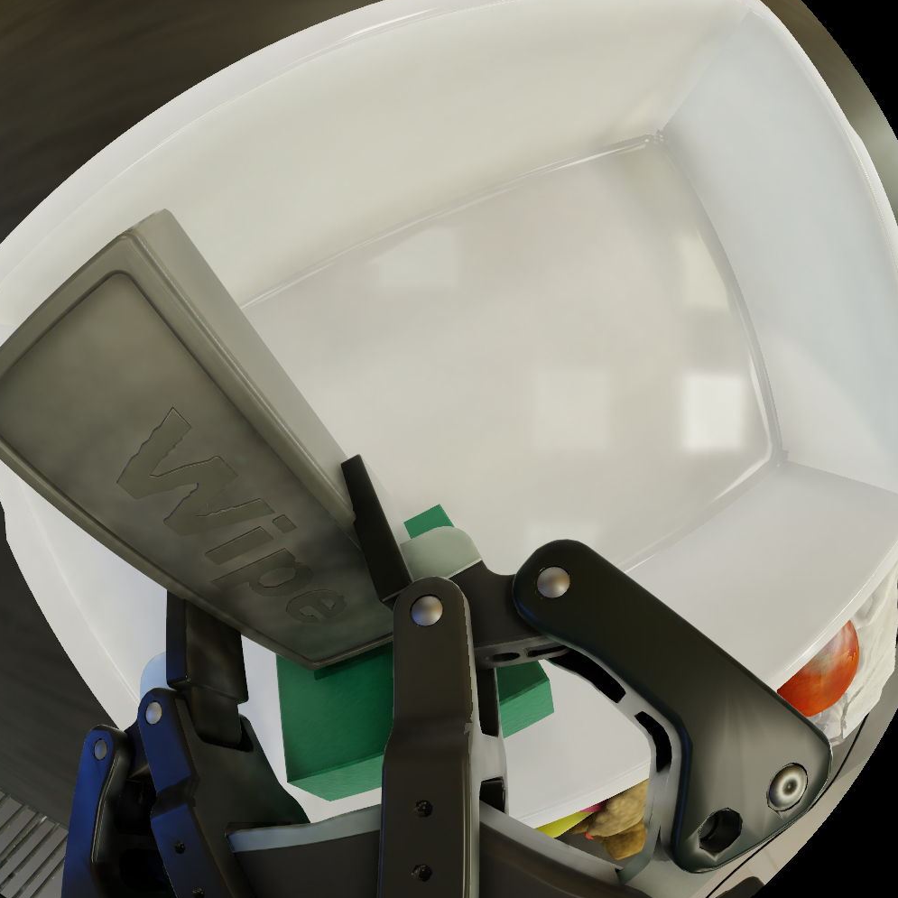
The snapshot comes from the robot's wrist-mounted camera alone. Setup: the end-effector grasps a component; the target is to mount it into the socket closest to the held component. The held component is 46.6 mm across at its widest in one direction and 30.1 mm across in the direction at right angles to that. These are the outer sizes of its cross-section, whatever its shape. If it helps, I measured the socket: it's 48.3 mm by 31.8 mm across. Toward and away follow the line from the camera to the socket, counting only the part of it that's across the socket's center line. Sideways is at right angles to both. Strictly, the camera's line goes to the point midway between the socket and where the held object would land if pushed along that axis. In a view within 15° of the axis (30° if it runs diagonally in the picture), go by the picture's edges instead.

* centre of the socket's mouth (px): (372, 619)
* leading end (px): (364, 610)
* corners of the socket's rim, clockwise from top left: (305, 612), (422, 559), (452, 622), (315, 681)
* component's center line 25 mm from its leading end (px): (327, 579)
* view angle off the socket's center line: 41°
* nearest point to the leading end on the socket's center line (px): (364, 608)
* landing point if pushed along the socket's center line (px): (371, 620)
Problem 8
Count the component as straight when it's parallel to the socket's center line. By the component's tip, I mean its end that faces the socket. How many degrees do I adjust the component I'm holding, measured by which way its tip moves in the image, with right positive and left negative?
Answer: -8°
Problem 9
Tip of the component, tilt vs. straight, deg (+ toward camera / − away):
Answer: -10°
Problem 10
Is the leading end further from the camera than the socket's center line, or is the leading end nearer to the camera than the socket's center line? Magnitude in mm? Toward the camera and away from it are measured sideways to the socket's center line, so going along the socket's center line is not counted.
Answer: 0 mm
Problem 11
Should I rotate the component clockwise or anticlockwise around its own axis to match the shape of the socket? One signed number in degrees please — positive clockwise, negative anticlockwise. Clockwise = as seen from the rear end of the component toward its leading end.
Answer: -4
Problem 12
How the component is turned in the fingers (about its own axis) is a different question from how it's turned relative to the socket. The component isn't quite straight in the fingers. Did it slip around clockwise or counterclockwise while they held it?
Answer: It slipped around clockwise, 2 degrees.
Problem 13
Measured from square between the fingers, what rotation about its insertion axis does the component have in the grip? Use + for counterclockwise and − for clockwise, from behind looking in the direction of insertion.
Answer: -2°
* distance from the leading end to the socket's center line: 1 mm
